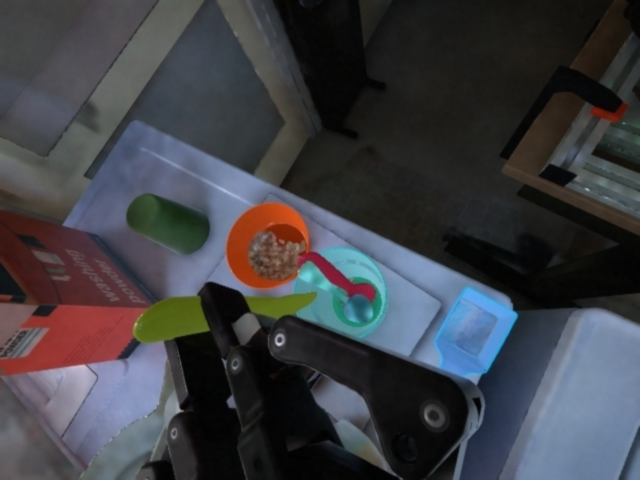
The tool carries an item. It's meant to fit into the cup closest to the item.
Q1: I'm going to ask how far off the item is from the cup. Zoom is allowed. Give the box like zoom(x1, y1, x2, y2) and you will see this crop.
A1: zoom(150, 170, 410, 430)
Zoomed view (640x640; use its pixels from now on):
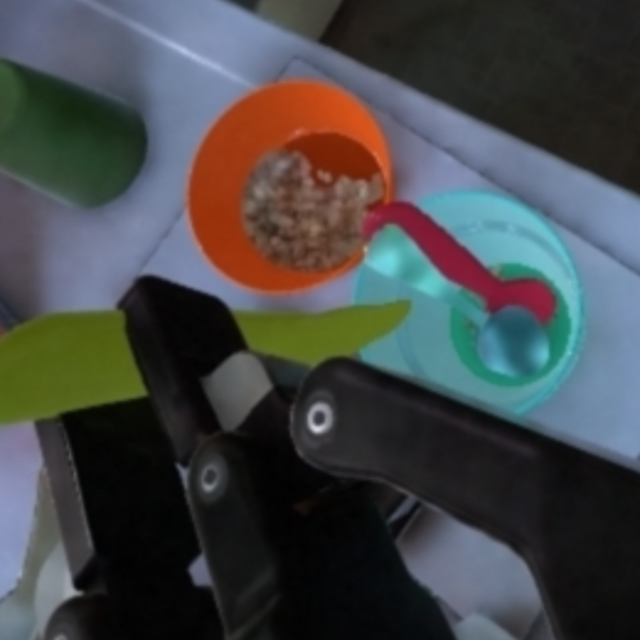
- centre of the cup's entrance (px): (463, 304)
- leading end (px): (403, 319)
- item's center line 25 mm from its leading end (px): (377, 321)
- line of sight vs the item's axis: 20°
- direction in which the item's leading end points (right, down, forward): [0.33, 0.15, 0.93]
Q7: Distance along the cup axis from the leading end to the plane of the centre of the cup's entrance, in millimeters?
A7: Hard to tell when looking along the axis: roughly 0 to 28 mm. A look from the side would help.
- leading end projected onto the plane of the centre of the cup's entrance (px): (408, 320)
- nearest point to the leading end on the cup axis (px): (459, 302)
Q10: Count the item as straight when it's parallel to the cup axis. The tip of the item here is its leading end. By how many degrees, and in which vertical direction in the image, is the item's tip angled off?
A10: 5° up
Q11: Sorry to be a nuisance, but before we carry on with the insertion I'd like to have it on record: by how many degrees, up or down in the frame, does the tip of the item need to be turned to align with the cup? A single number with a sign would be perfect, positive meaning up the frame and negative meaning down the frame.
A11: -5°
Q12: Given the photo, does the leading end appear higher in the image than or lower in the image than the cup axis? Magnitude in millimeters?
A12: 5.4 mm lower
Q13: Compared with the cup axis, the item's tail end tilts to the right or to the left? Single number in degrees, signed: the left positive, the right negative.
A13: 5
